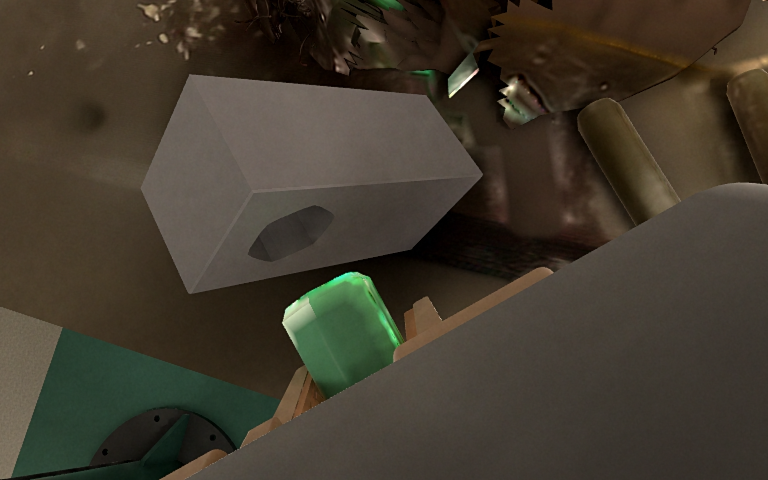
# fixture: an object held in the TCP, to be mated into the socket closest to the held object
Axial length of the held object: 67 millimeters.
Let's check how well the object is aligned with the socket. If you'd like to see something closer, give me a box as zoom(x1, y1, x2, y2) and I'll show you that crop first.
zoom(160, 160, 450, 450)
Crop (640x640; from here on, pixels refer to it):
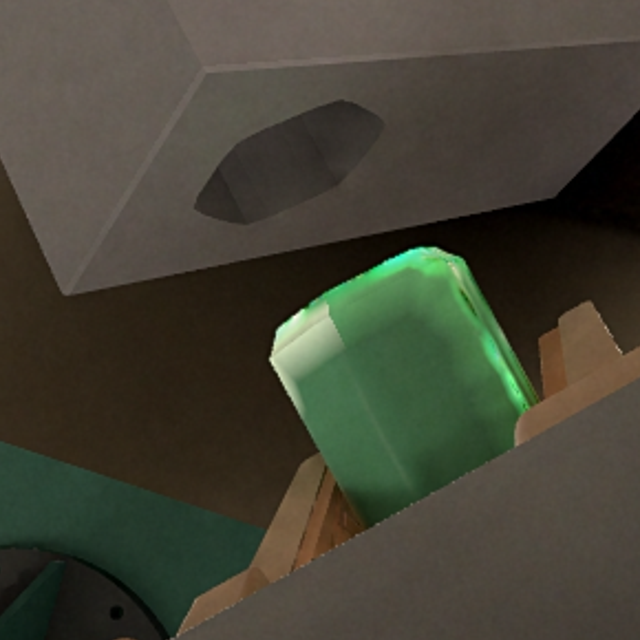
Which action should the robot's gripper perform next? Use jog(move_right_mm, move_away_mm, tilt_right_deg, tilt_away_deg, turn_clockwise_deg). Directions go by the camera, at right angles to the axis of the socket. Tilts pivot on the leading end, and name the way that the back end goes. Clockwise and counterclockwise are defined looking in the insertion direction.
jog(0.1, 4.2, 1, -11, 0)
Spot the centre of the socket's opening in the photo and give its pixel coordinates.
(291, 165)
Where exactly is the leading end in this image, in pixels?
(355, 281)
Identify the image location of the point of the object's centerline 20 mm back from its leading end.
(439, 438)
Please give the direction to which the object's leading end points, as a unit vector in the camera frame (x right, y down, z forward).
[-0.48, -0.86, 0.15]
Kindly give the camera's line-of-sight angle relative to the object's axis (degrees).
82°
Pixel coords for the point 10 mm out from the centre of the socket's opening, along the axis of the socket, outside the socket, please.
(328, 232)
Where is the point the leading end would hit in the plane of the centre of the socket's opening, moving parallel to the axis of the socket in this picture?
(284, 152)
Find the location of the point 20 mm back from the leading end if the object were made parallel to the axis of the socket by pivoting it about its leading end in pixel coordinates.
(439, 434)
